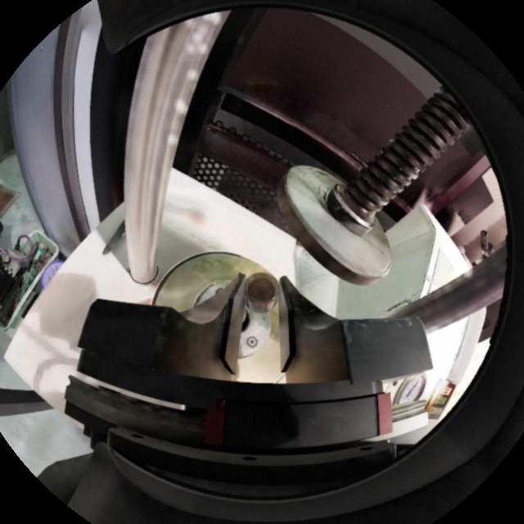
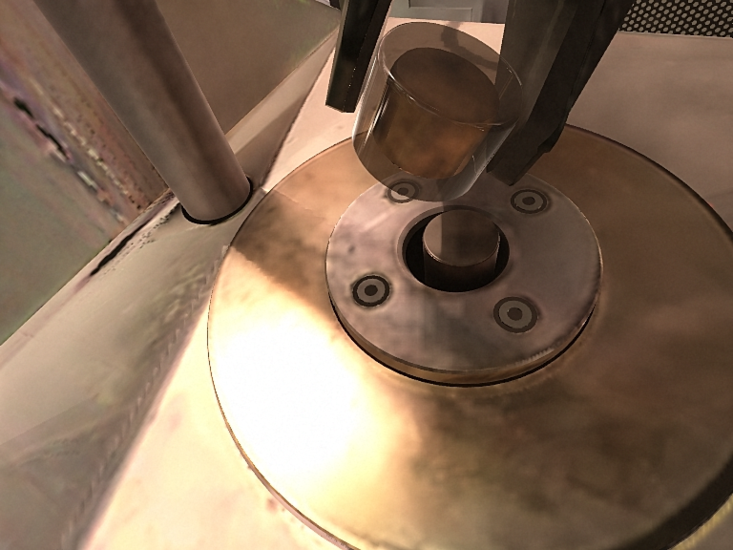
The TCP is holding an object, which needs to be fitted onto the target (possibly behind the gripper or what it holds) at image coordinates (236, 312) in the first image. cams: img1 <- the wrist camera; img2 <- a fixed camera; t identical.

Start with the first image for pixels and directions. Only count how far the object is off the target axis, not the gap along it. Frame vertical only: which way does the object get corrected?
Toward the bottom
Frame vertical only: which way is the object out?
Toward the top
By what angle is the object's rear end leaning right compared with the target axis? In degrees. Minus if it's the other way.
-25
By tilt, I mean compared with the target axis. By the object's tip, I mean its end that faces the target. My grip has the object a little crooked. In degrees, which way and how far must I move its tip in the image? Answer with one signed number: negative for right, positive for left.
25°
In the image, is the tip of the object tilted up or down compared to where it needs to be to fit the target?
down
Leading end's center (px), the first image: (260, 298)
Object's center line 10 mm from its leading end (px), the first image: (261, 291)
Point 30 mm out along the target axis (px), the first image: (250, 299)
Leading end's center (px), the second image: (415, 151)
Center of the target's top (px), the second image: (460, 235)
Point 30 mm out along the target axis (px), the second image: (466, 127)
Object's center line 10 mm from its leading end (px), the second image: (437, 106)
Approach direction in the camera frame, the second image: [0.15, 0.58, 0.80]
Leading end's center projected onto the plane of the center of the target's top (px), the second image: (421, 246)
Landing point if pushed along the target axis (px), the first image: (246, 310)
